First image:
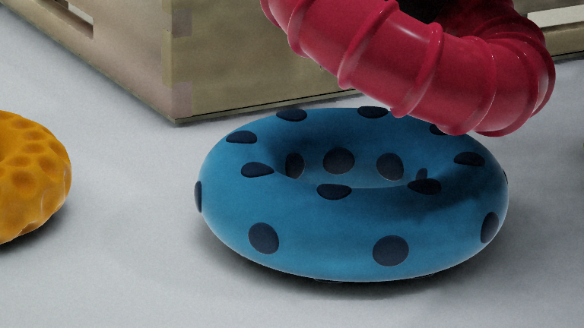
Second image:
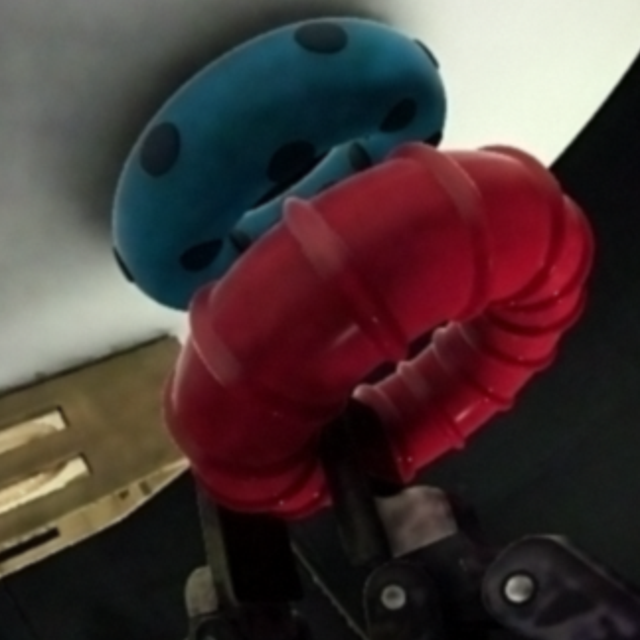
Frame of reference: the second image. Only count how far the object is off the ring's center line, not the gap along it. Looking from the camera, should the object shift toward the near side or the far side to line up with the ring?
Far side
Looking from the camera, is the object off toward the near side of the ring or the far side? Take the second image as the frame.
Near side
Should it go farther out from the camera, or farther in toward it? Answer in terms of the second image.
Farther out from the camera, 7.6 mm.
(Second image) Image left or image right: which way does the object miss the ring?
Image left
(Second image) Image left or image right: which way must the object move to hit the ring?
Image right
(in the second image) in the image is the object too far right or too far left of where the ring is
too far left
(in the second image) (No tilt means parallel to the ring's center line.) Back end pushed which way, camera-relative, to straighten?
Away from the camera.
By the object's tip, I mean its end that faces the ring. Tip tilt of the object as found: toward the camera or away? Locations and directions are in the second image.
As found, the tip is tilted 25° away from the camera.
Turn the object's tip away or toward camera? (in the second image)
toward
